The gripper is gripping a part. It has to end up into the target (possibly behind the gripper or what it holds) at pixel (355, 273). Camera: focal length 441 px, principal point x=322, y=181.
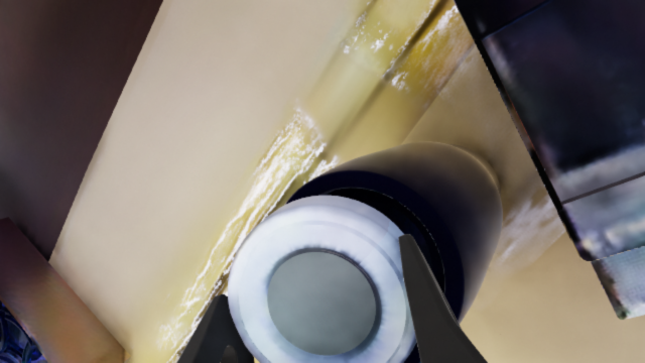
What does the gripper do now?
Tilt the part's back end 14° to the left and 2° toward the top of the picture, pivoting on its leading end. Move the part 3.0 mm to the right and 1.1 mm toward the bottom of the picture. Then slide it straight in.
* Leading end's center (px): x=329, y=284
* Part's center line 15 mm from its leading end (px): x=319, y=305
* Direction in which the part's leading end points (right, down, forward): [0.21, -0.19, 0.96]
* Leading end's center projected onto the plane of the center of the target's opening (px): x=348, y=269
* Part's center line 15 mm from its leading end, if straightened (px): x=308, y=302
